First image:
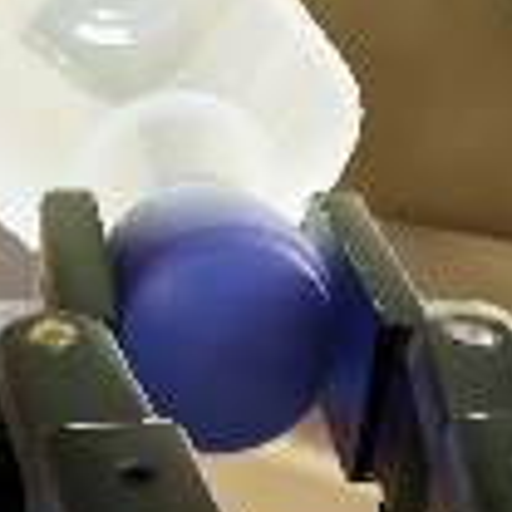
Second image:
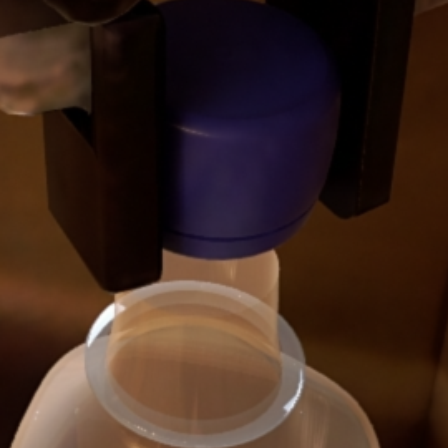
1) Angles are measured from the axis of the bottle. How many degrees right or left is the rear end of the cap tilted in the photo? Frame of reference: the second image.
4° right.

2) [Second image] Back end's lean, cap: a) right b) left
a

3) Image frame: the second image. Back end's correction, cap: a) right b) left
b

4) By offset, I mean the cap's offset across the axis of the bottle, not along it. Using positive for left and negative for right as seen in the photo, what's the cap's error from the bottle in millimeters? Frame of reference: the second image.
-1 mm

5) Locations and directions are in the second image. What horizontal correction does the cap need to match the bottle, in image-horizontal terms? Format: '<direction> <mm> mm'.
left 1 mm

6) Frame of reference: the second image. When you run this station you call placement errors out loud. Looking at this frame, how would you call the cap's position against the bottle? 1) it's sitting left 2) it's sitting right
2

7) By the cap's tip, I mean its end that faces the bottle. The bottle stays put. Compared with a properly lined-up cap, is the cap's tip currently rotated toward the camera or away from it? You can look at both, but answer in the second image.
The tip is rotated 9° away from the camera.

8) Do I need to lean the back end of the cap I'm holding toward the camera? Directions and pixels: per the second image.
No.
